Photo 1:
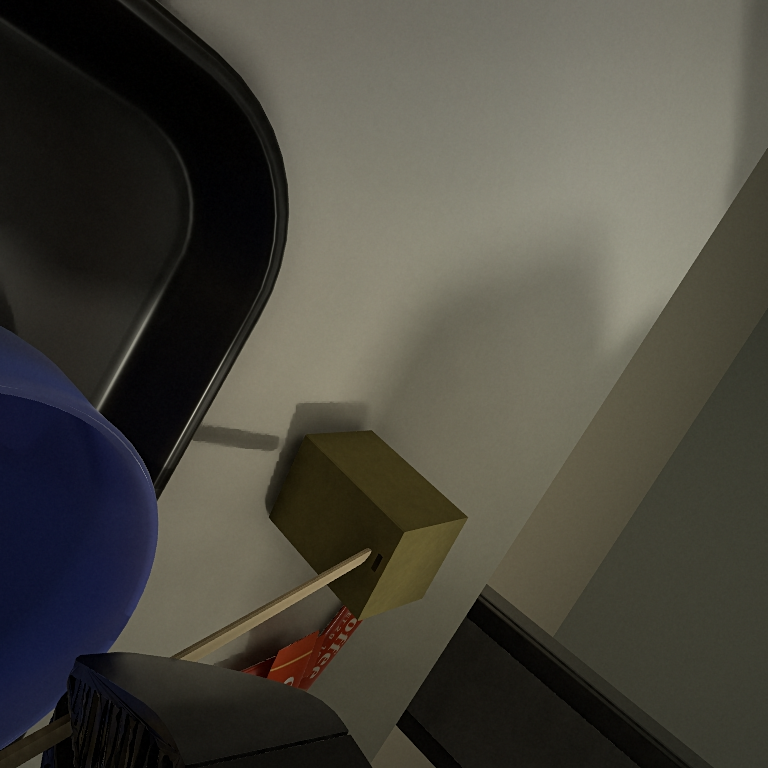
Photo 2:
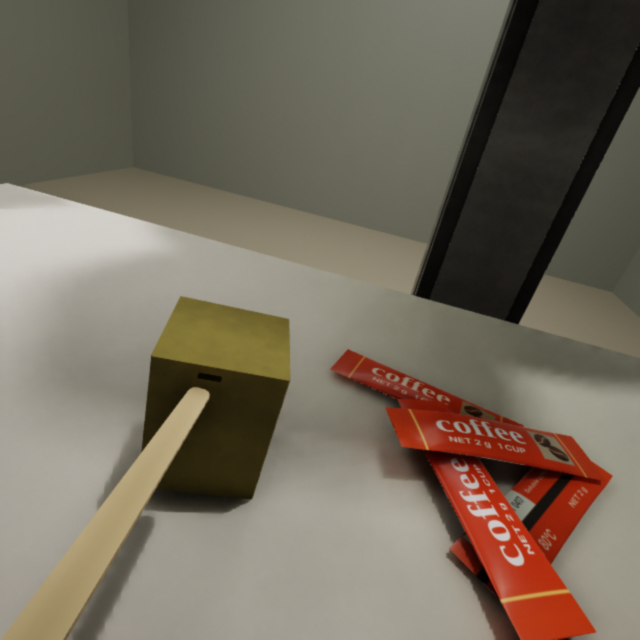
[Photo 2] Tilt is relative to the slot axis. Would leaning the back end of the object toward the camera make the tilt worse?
Yes
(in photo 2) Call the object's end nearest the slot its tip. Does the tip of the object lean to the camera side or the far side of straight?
It leans to the far side, by 15°.
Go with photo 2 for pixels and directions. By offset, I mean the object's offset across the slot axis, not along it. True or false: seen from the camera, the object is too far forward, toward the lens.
False
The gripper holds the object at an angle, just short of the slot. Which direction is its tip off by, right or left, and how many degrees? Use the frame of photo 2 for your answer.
Right, 8 degrees
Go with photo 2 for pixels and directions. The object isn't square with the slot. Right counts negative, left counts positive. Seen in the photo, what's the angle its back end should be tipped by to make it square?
-8°
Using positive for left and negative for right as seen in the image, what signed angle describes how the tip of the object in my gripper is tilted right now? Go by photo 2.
-8°
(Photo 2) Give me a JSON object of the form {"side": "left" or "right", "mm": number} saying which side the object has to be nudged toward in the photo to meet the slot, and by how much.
{"side": "right", "mm": 1}
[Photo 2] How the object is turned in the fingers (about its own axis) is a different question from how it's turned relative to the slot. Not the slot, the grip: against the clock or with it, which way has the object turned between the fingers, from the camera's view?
with
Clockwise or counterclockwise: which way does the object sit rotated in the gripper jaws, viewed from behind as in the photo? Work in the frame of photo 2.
Clockwise
